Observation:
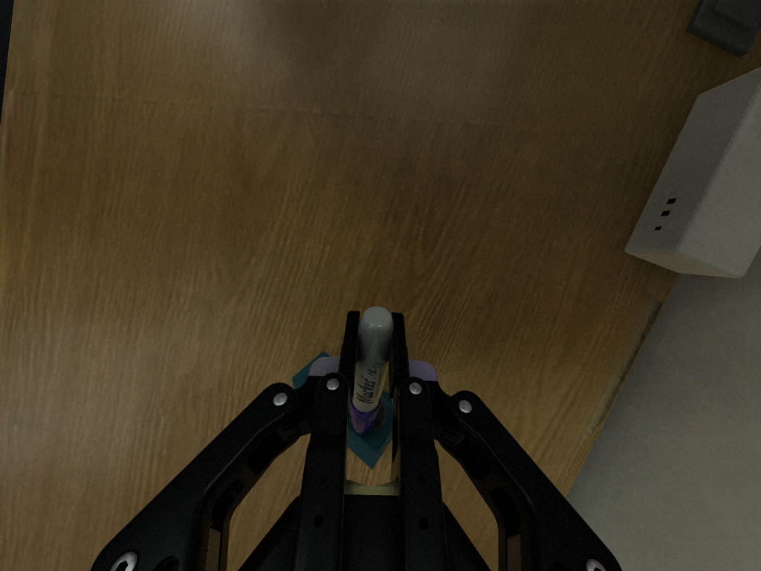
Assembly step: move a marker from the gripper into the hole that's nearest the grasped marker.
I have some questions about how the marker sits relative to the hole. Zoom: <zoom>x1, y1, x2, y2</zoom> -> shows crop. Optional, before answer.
<zoom>300, 360, 420, 480</zoom>
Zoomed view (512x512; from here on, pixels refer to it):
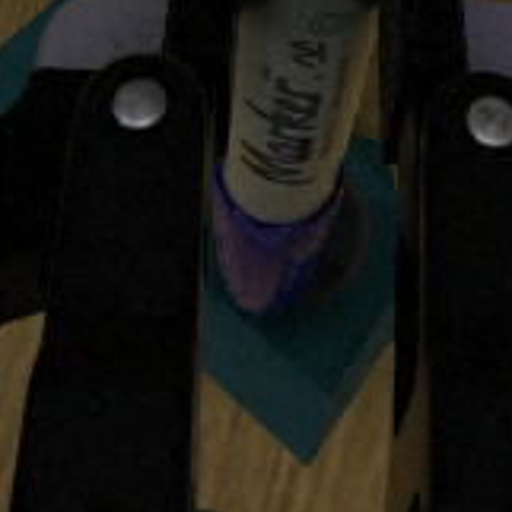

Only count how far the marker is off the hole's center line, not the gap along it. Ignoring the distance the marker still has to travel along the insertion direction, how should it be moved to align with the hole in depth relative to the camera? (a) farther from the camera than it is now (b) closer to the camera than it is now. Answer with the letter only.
a

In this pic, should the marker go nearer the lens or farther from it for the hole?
Farther

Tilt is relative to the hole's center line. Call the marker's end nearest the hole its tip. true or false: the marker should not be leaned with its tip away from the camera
true

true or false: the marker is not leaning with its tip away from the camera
false

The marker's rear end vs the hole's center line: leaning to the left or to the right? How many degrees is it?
0 deg

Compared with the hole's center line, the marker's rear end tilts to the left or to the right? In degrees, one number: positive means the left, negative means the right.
0
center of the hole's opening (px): (300, 224)
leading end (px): (264, 270)
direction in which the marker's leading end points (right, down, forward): [-0.10, 0.75, 0.65]
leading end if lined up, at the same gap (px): (304, 205)
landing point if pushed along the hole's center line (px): (261, 289)
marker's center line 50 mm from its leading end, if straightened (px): (284, 138)
